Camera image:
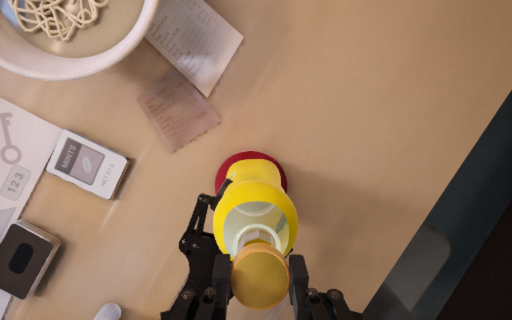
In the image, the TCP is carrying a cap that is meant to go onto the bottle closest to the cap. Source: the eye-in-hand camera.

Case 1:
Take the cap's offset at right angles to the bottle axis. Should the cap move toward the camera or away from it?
away
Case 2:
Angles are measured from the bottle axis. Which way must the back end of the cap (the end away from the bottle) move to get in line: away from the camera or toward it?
Away from the camera
